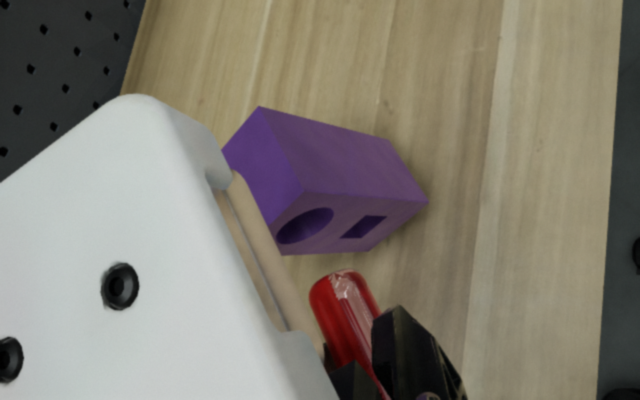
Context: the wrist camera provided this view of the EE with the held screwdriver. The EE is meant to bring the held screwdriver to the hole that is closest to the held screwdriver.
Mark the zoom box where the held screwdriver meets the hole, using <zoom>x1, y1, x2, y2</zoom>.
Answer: <zoom>210, 170, 440, 400</zoom>
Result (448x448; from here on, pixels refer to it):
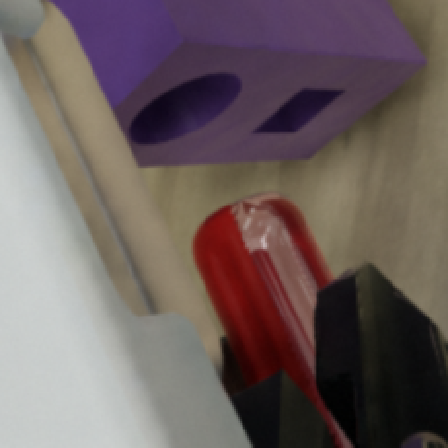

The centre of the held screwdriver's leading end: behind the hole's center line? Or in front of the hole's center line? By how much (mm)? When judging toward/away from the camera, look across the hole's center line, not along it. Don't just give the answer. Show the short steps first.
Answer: Leading end at [236, 210], hole at [185, 109]
Gap along the axis ≈ 22.8 mm
Pushed straight in, it lands at [184, 110]
Its miss has a component of 0.1 px away from the viewer
Scale that way ≈ 1.95 px/mm
Offset = 0.1 / 1.95 = 0.1 mm
Final answer: behind, 0.1 mm

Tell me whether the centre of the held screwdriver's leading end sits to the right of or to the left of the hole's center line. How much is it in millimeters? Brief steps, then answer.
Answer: Leading end at [236, 210], hole at [185, 109]
Gap along the axis ≈ 22.8 mm
Pushed straight in, it lands at [184, 110]
Its miss has a component of 1.0 px to the left
Scale that way ≈ 5.12 px/mm
Offset = 1.0 / 5.12 = 0.2 mm
Final answer: left, 0.2 mm

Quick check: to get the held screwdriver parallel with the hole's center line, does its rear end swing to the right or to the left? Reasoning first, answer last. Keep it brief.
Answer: Leading end at [236, 210]
30 mm back along its center line: [306, 362]
If it were straight, that would be at [314, 359]
The difference has a component of 8.1 px to the left
At about 5.76 px/mm, that's 8.1 / 5.76 = 1.4 mm
Its rear end leans asin(1.4 / 30) = 3° that way, so its leading end points to the right
Final answer: right
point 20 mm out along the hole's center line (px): [231, 197]
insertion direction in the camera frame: [-0.44, -0.80, 0.41]
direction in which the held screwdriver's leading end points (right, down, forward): [-0.39, -0.81, 0.43]
